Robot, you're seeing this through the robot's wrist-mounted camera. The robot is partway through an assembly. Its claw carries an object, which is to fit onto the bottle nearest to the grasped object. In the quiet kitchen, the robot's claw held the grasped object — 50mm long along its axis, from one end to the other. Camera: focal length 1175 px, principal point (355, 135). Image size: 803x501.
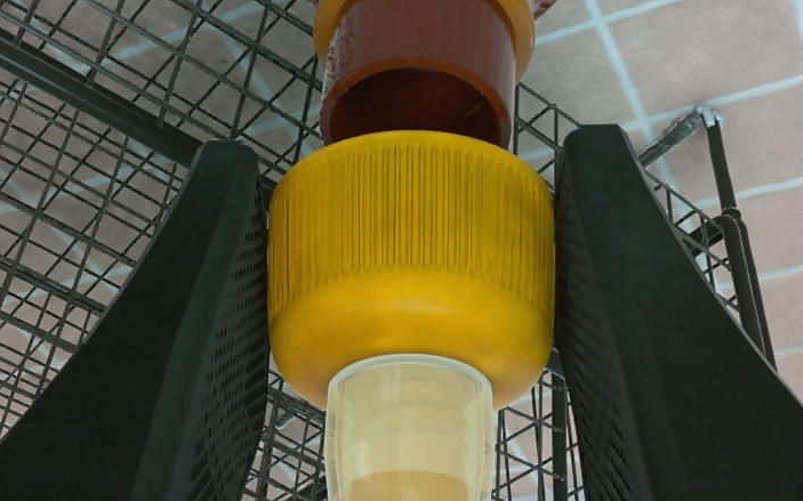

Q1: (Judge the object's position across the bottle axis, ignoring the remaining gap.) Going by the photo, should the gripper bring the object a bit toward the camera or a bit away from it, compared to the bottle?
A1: A bit away from the camera, 2.0 mm.
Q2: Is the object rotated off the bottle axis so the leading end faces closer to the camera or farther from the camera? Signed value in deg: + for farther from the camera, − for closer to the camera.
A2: -9
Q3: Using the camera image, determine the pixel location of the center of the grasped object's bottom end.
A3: (410, 213)
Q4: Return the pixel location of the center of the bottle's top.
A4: (414, 132)
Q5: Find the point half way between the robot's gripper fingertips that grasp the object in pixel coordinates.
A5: (411, 203)
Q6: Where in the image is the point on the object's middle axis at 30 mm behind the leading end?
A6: (412, 466)
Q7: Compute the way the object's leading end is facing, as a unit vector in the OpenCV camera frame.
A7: [0.02, -0.80, 0.60]
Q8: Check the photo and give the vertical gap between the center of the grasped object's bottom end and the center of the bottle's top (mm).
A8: 15.5 mm
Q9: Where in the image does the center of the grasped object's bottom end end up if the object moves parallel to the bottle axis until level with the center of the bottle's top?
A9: (417, 121)
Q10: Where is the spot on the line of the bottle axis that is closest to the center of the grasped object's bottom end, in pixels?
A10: (407, 224)
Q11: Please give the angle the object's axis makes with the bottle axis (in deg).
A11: 9°
